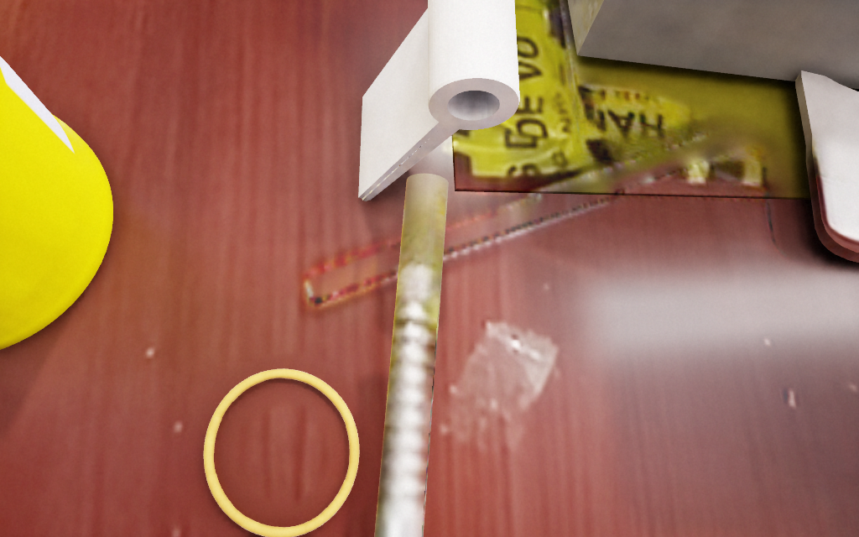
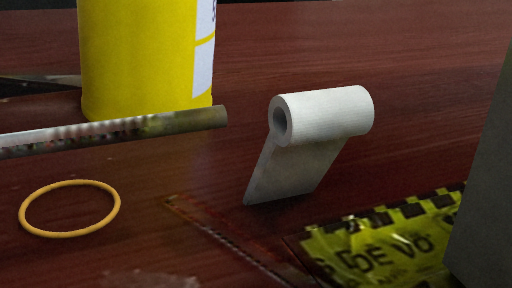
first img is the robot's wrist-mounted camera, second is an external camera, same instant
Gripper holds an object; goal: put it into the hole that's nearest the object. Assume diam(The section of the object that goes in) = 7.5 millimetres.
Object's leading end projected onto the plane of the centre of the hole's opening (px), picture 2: (267, 110)
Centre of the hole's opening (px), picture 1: (473, 106)
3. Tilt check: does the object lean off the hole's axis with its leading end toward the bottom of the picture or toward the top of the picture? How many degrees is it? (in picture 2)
Up, 1°
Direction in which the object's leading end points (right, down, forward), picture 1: [0.07, -0.97, 0.25]
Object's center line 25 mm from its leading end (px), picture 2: (146, 127)
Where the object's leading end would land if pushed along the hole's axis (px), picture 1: (427, 103)
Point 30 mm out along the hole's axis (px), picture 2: (191, 133)
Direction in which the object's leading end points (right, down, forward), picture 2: [0.93, -0.15, 0.34]
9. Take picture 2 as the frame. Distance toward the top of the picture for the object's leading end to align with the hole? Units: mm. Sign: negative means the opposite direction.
-4.1
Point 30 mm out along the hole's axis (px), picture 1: (477, 260)
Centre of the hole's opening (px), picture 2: (279, 121)
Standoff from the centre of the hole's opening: 15.8 mm
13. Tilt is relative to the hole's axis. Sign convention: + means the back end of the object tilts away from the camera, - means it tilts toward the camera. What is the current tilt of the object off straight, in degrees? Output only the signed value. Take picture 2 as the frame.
+5
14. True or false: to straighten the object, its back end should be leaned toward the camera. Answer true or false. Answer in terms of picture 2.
true
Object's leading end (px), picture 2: (223, 116)
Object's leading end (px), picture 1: (427, 182)
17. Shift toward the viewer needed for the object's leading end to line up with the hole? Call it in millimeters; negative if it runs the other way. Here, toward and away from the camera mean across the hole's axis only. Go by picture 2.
7.5
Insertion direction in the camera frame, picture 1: [0.00, -0.96, 0.29]
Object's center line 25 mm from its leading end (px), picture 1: (417, 323)
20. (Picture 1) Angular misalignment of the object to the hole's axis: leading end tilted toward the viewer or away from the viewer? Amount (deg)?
Toward, 2°
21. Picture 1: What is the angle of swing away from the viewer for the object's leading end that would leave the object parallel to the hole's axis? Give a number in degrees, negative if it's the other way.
2
